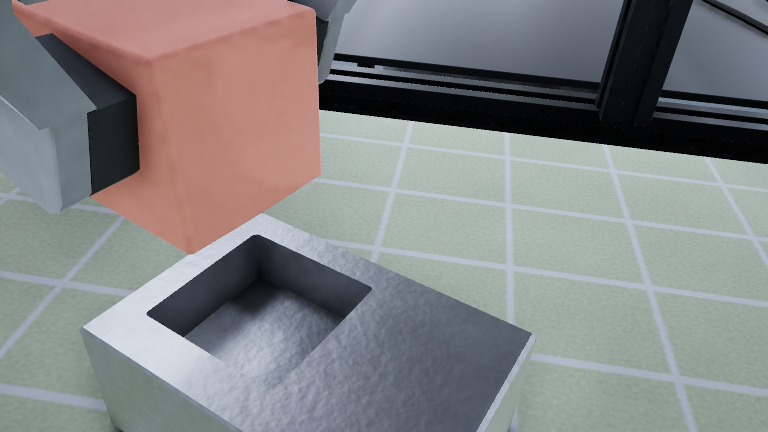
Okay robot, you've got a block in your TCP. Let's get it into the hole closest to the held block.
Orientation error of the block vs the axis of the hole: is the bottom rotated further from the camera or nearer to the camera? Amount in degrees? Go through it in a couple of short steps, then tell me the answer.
If it were straight, the block would be seen about 59° from end-on
It's seen about 57° from end-on
Its back end leans 59 - 57 = 2° nearer to the camera, so its bottom points further from the camera
Answer: 2 deg further
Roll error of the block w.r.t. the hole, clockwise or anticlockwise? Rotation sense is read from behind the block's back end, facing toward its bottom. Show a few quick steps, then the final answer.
Across its bottom, its midline runs from (121, 219) to (258, 144)
Matched to the hole, that would run from (123, 221) to (256, 143)
So it's rolled about 2° clockwise
Answer: Clockwise
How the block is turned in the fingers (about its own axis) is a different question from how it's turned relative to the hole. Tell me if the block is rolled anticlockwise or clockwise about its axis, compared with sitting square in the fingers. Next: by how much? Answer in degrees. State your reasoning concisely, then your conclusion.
Across its bottom, its midline runs from (121, 219) to (258, 144)
Square in the fingers, that would run from (122, 220) to (258, 144)
So it's rolled about 1° clockwise
Answer: 1 deg clockwise
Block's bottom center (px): (197, 178)
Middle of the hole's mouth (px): (263, 300)
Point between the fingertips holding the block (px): (184, 123)
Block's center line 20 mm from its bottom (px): (183, 82)
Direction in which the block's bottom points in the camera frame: [-0.07, 0.80, 0.60]
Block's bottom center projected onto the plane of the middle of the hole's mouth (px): (216, 305)
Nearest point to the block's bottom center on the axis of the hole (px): (252, 175)
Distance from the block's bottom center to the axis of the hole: 10.6 mm
